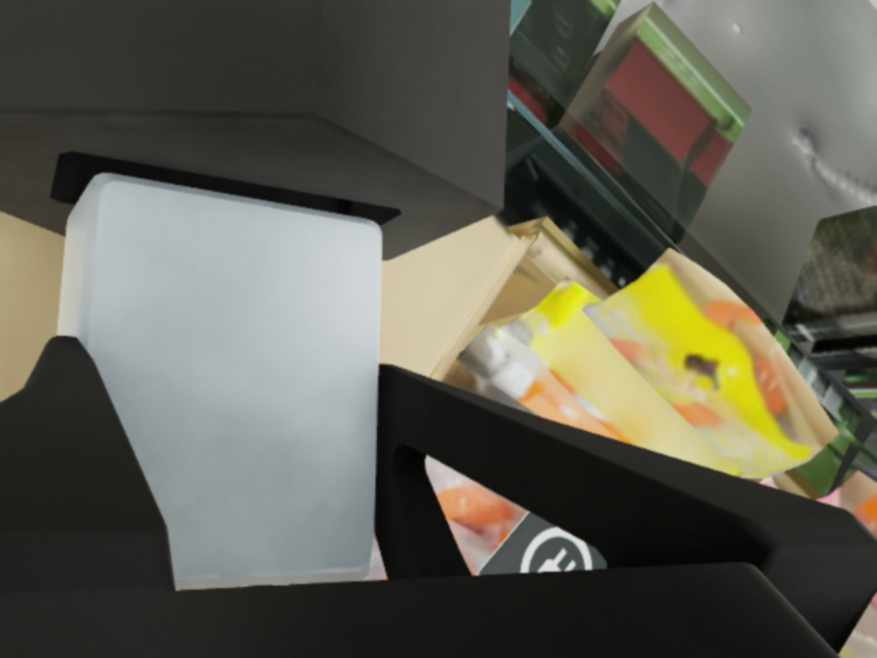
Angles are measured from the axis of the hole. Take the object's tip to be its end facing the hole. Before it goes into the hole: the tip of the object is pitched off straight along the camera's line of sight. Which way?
Away from the lens
